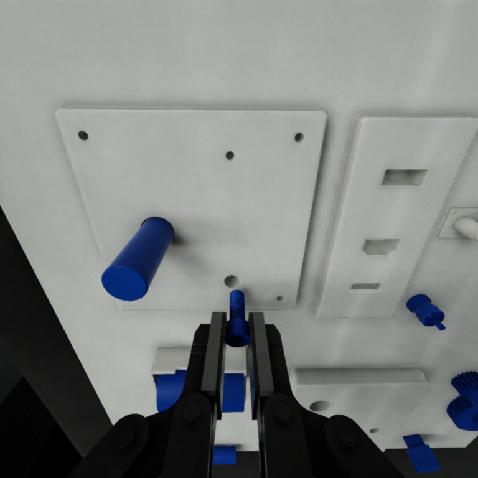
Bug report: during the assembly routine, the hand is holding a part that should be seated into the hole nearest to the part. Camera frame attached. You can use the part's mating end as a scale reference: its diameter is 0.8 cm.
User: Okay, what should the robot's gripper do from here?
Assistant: Swing the part's rear end 6.0 degrees to the near side, pivoting on its leading end. Move the part 3 mm left and 4 mm to the near side. Then slide it straight in.
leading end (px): (237, 294)
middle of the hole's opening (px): (232, 281)
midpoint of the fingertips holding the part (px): (237, 336)
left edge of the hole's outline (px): (224, 281)
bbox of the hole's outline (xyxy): [224, 275, 239, 287]
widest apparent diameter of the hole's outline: 15 px
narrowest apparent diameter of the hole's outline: 12 px
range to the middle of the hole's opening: 13.7 cm
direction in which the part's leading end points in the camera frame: [-0.02, -0.57, 0.82]
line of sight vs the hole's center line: 39.1 degrees
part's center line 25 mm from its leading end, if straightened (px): (237, 330)
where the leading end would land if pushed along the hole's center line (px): (236, 287)
